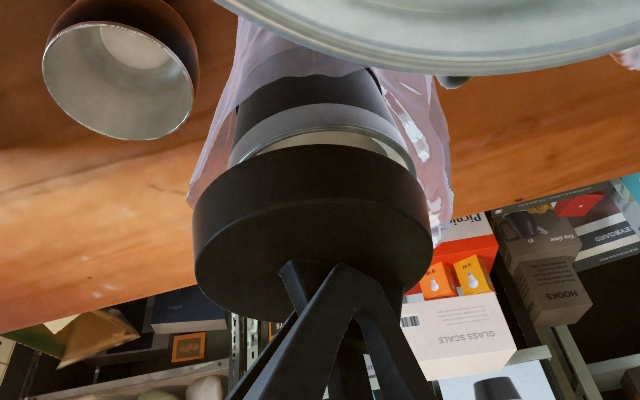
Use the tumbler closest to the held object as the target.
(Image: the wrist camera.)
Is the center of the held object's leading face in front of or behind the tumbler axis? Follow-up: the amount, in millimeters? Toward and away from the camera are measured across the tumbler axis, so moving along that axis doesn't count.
in front, 7 mm
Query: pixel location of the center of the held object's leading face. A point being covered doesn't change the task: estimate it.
[311, 228]
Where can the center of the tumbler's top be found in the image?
[322, 200]
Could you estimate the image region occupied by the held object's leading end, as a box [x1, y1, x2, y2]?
[191, 143, 425, 284]
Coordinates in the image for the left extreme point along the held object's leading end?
[197, 241]
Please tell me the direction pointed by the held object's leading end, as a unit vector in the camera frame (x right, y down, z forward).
[-0.10, -0.77, 0.63]
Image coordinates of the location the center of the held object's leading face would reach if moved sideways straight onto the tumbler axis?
[327, 238]
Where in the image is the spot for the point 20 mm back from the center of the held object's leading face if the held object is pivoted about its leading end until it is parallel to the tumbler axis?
[317, 283]
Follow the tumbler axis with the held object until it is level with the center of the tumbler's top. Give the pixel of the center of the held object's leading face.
[307, 189]
